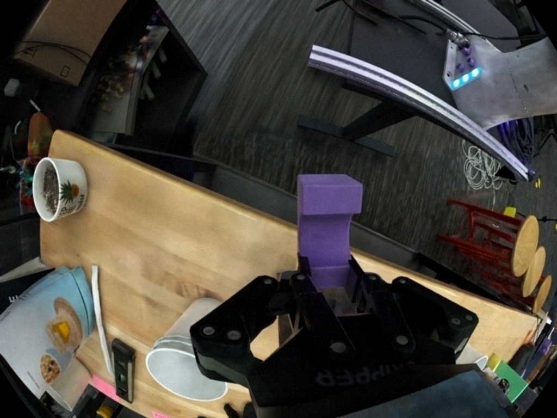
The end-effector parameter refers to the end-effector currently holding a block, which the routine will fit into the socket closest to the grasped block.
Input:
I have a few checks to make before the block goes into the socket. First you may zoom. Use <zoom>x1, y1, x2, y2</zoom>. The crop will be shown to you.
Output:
<zoom>220, 120, 440, 340</zoom>
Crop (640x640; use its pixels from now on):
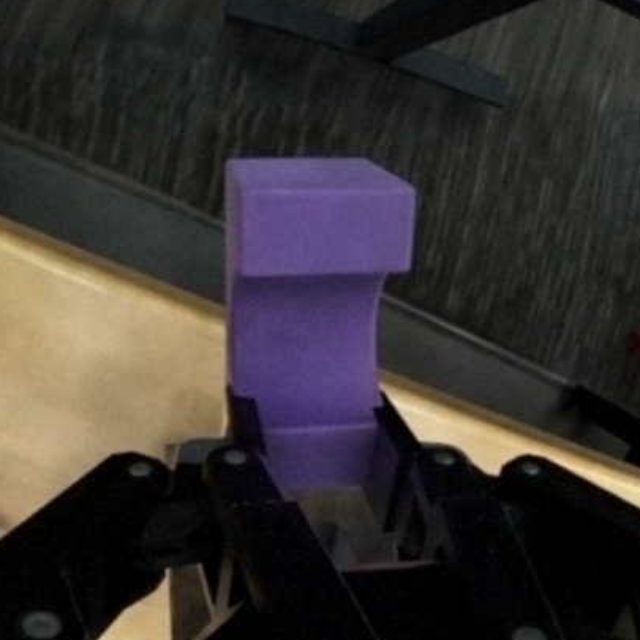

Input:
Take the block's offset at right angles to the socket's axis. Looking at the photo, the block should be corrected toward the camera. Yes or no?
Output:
Yes

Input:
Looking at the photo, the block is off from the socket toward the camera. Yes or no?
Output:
No

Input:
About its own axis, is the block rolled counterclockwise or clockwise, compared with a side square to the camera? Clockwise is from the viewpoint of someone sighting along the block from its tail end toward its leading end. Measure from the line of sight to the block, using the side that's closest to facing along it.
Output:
counterclockwise

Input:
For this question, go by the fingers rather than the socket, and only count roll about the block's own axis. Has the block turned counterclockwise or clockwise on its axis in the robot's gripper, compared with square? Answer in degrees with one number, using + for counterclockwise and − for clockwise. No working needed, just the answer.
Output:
2

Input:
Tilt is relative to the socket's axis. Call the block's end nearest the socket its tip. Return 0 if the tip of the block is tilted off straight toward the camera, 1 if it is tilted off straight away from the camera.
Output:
1

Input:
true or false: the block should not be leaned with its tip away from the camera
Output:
true

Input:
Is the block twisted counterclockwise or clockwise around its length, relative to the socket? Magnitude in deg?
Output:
clockwise, 2°

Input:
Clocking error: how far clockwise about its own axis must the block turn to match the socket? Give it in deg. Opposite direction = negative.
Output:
-2

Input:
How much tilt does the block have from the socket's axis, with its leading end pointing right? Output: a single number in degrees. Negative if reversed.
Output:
-1

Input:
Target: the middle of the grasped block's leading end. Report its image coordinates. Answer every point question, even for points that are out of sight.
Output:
(298, 447)

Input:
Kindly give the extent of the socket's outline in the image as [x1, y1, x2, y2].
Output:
[208, 522, 376, 617]

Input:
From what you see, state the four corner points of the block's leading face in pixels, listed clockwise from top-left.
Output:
(224, 413), (348, 406), (383, 484), (235, 495)

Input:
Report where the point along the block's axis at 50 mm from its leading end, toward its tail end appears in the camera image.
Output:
(308, 274)

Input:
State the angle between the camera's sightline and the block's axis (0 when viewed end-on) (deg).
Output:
55°

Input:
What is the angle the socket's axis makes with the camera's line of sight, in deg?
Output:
54°

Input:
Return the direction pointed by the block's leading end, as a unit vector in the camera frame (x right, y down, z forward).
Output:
[0.03, 0.95, 0.31]

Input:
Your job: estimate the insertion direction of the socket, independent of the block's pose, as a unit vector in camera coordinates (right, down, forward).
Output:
[0.01, 0.99, 0.14]

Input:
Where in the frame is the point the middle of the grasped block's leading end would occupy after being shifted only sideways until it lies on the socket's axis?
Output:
(292, 470)

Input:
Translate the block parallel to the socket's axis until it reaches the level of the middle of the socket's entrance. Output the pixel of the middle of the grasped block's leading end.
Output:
(292, 538)

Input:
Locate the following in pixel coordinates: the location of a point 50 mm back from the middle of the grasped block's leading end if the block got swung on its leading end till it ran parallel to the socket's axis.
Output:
(304, 265)
